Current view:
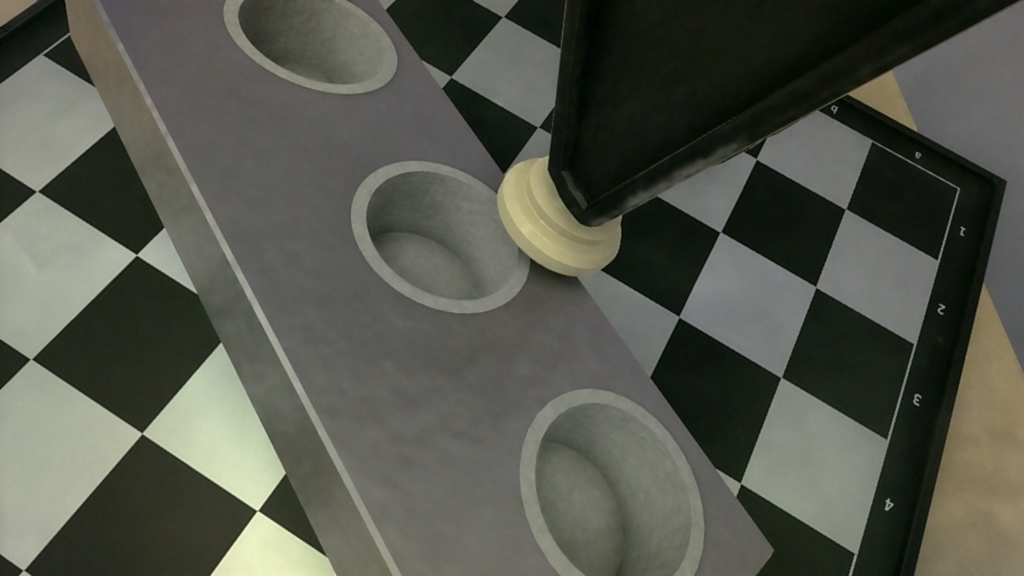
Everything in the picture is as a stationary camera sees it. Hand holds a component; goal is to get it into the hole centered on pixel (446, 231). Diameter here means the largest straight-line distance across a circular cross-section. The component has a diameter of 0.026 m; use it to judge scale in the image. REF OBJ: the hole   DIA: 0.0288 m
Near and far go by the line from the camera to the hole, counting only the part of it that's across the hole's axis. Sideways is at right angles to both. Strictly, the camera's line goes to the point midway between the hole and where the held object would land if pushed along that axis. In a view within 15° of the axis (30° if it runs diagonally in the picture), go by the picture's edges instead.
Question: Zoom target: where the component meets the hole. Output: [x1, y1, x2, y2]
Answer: [280, 10, 760, 490]
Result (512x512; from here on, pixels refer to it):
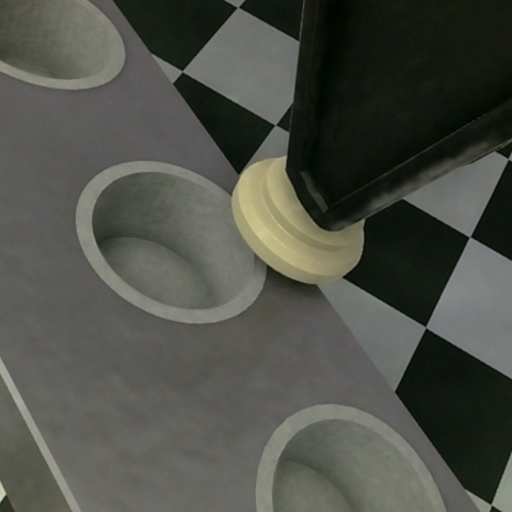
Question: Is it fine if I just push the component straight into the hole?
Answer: No. Move the component 16 mm left and 15 mm closer to the camera. Then guide it straight in.
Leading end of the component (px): [293, 226]
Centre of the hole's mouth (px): [177, 236]
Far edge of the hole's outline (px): [212, 192]
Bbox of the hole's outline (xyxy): [91, 171, 253, 309]
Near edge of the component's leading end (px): [269, 267]
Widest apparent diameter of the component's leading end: 141 px
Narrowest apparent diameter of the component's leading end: 86 px
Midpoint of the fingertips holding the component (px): [319, 143]
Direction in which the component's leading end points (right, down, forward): [-0.46, 0.53, 0.71]
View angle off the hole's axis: 44°
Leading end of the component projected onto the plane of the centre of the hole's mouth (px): [283, 239]
